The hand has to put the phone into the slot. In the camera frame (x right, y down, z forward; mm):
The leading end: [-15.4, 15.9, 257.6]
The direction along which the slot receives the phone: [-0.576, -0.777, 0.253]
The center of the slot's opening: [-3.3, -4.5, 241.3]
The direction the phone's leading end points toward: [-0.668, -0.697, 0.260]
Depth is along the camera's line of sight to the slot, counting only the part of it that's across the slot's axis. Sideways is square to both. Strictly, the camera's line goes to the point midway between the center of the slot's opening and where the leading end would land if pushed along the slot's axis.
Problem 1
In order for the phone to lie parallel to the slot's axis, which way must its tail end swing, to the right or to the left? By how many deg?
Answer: Left, 7°
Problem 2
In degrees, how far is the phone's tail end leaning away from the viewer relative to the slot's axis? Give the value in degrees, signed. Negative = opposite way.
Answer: -1
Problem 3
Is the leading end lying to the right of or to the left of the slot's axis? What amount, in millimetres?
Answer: Left, 21 mm
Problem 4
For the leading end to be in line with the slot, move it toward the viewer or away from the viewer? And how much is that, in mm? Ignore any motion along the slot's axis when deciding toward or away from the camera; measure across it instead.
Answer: Toward, 19 mm
